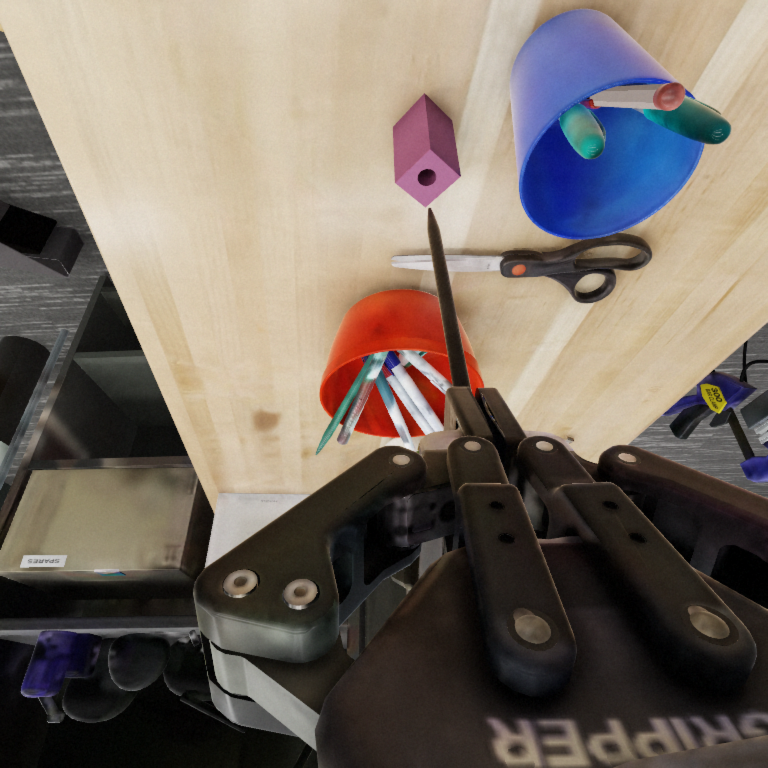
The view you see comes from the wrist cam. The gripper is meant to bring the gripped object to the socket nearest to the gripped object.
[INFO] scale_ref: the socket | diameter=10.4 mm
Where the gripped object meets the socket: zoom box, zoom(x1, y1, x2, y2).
zoom(370, 140, 480, 250)
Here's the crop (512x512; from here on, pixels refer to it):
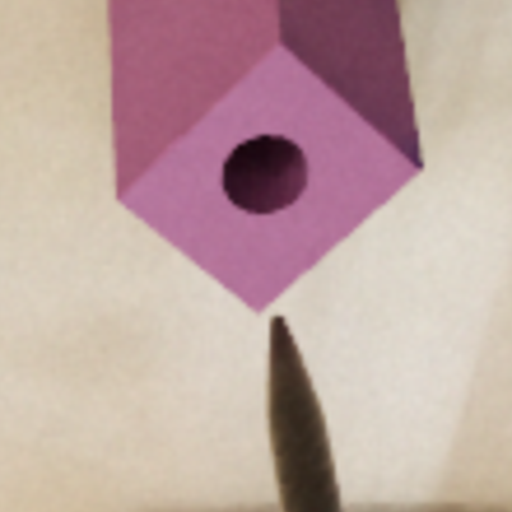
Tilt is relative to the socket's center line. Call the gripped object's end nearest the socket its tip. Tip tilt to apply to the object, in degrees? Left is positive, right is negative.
-2°
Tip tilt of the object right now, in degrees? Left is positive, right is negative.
+2°
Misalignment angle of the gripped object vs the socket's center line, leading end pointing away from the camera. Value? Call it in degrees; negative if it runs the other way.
7
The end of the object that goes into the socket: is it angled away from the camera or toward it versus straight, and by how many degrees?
Away from the camera, 7°
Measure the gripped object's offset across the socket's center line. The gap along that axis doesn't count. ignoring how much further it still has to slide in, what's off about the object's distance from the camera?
it's too close
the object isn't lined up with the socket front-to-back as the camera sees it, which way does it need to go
back, away from the camera
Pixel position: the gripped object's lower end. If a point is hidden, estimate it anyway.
(277, 320)
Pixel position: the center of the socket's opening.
(265, 175)
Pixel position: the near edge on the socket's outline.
(261, 135)
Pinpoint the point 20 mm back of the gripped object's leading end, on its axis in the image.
(295, 420)
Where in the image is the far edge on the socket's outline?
(268, 213)
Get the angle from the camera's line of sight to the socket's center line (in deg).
34
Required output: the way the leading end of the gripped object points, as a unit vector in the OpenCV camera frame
[-0.03, -0.75, 0.66]
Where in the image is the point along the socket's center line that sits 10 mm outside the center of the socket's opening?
(270, 227)
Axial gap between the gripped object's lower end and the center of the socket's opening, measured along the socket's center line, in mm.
31.0 mm
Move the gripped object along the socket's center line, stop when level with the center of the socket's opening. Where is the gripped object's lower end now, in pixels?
(261, 153)
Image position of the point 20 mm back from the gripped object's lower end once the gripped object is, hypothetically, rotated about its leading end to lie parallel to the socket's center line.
(289, 441)
